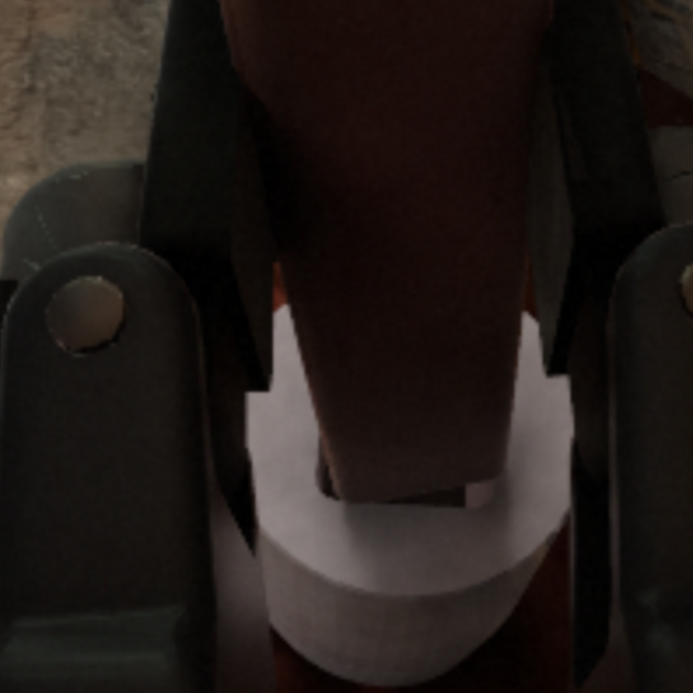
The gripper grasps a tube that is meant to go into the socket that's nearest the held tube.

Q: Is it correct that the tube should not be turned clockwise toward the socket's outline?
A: No
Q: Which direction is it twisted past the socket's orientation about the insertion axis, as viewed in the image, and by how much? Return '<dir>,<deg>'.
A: counterclockwise,13
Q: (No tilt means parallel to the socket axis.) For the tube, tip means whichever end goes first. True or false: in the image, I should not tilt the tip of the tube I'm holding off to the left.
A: False
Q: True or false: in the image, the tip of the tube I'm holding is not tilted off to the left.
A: True
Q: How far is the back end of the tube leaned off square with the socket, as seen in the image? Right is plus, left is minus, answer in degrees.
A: -6°
